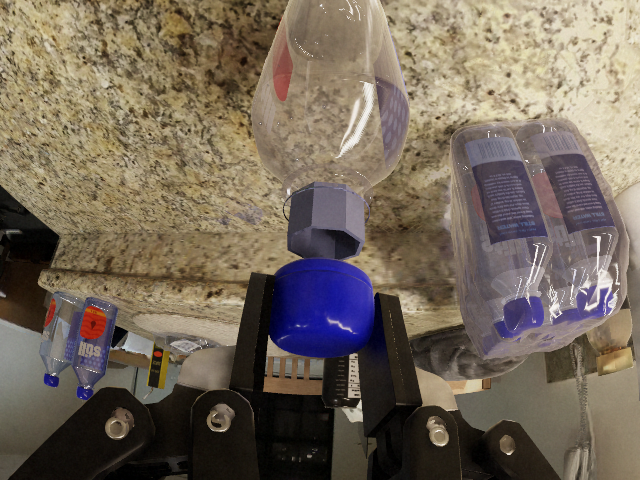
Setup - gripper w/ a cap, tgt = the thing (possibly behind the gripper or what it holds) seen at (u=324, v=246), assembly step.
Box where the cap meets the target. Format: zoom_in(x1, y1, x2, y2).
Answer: zoom_in(220, 200, 420, 400)
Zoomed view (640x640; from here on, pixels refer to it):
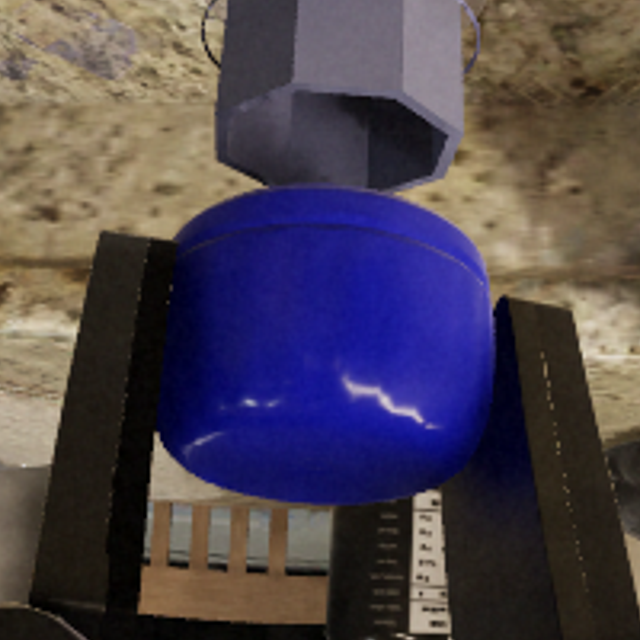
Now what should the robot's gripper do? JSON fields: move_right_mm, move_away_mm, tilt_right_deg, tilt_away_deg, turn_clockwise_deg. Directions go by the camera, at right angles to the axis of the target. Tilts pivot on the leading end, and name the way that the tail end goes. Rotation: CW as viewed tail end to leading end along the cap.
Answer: {"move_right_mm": 0.3, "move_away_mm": 0.1, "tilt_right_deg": 0, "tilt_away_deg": 9, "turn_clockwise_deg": 0}
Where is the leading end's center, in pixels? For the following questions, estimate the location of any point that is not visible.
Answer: (325, 267)
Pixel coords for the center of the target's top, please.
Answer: (335, 148)
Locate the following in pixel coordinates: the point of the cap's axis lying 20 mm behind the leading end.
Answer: (315, 462)
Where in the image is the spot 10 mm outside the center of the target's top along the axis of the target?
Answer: (330, 238)
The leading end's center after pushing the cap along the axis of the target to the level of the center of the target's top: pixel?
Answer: (332, 147)
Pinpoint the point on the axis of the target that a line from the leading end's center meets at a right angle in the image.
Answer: (328, 267)
